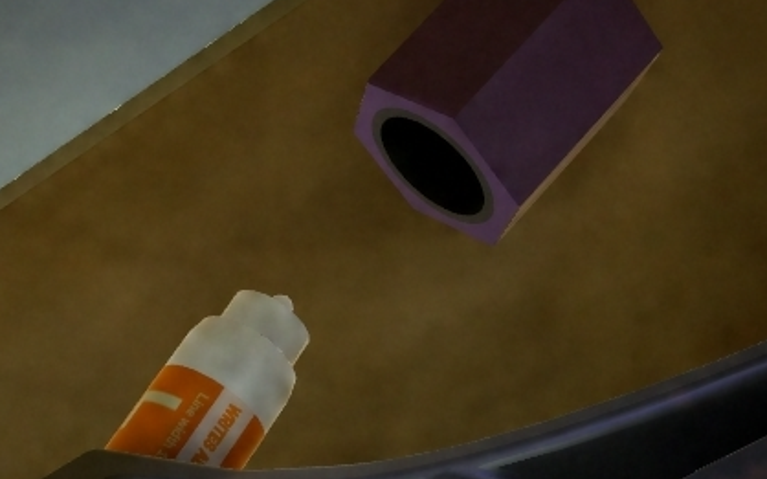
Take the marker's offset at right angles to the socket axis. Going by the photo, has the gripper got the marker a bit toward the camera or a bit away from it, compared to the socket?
A bit toward the camera, 10.9 mm.
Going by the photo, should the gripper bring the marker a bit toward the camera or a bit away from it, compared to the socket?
A bit away from the camera, 10.9 mm.
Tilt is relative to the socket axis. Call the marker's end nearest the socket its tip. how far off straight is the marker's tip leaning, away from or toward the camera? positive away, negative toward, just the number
+8.9°
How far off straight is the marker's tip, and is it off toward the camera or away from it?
8.9°, away from the camera
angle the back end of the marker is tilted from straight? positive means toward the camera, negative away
+8.9°
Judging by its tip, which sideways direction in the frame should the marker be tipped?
Right
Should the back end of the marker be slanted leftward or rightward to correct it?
It should be slanted leftward.
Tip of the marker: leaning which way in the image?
Left
